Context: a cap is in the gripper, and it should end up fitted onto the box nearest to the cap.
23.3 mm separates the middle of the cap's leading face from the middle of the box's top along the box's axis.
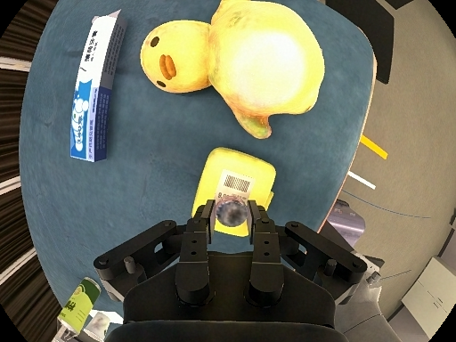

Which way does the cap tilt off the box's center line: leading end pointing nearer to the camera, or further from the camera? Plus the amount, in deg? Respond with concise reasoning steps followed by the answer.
If it were straight, the cap would be seen about 26° from end-on
It's seen about 30° from end-on
Its back end leans 30 - 26 = 4° further from the camera, so its leading end points nearer to the camera
Answer: nearer, 4 deg
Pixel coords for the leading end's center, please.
[231, 209]
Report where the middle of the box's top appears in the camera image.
[232, 198]
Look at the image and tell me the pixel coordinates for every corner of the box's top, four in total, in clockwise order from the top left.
[214, 155], [272, 174], [247, 234], [195, 219]
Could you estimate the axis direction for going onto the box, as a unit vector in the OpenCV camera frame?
[0.01, -0.24, 0.97]
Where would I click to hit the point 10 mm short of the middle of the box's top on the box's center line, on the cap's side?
[232, 202]
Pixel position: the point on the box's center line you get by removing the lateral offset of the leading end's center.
[232, 208]
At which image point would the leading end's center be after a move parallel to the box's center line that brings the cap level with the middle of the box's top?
[231, 199]
